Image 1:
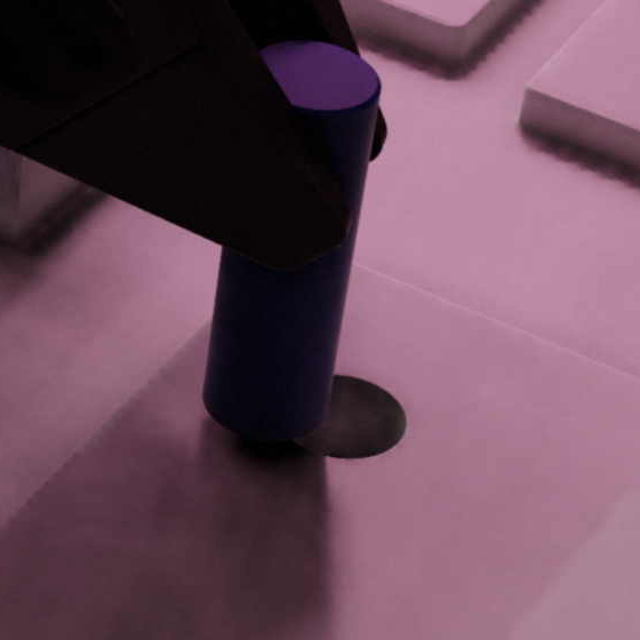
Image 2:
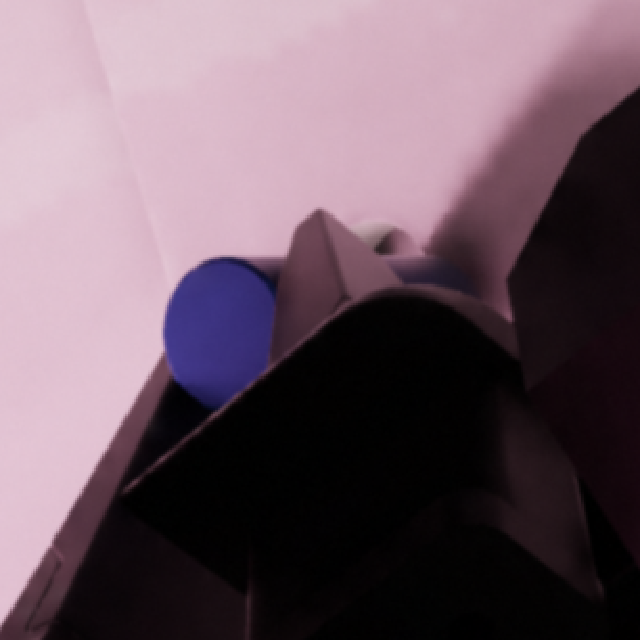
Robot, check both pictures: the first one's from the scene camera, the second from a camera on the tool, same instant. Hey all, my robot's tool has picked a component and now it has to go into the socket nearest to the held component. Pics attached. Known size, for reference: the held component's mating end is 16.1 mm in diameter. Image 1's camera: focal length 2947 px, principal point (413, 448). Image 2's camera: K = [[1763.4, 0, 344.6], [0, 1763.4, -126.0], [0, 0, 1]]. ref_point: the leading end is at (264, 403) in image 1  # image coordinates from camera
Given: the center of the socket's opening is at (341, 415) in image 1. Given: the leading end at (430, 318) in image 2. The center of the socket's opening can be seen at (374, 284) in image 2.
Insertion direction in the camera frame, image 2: [0.47, 0.18, 0.86]
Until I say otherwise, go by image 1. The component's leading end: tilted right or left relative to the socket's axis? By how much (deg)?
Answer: 1.2 degrees left
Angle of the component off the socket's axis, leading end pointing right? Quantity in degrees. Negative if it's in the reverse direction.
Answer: -1.2
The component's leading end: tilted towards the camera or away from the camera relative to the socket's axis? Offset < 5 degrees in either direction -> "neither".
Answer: neither
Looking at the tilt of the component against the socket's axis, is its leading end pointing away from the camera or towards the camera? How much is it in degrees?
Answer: 0.7 degrees towards
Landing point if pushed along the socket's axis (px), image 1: (261, 425)
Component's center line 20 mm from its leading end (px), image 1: (284, 277)
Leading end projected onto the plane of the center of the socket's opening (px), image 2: (441, 317)
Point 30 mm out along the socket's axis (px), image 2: (259, 290)
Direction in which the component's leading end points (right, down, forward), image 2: [0.49, 0.18, 0.85]
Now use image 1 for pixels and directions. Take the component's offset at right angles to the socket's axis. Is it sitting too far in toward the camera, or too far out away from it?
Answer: Too far in toward the camera
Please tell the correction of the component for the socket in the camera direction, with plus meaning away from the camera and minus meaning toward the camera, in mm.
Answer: +4.2 mm
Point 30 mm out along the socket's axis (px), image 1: (370, 227)
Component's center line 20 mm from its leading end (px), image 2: (355, 323)
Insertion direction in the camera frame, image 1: [-0.13, 0.76, 0.63]
